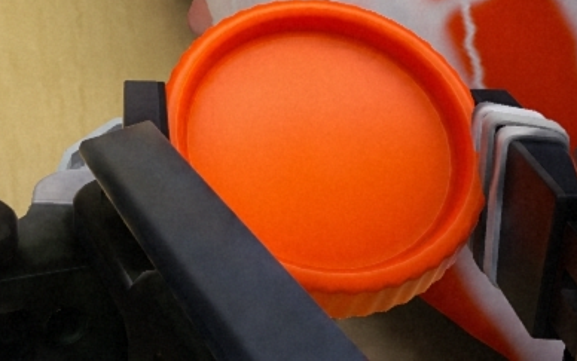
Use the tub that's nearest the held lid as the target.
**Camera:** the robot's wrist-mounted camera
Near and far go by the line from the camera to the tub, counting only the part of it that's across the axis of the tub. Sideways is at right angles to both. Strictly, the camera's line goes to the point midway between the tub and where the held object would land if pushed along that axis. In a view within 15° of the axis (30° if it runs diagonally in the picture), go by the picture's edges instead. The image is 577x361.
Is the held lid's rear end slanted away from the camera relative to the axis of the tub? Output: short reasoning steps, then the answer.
If it were straight, the held lid would be seen about 40° from end-on
It's seen about 28° from end-on
Its rear end leans 40 - 28 = 12° toward the camera, so its leading end points away from the camera
Answer: no

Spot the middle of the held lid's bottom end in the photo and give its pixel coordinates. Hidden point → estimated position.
[311, 159]

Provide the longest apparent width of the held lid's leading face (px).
334

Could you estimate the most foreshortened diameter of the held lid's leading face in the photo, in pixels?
284

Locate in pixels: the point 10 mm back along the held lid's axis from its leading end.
[322, 131]

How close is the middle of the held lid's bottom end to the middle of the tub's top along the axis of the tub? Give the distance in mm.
17.4 mm

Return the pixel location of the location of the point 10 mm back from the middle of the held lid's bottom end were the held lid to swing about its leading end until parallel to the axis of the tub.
[326, 121]

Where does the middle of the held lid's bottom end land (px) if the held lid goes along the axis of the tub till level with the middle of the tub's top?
[288, 219]
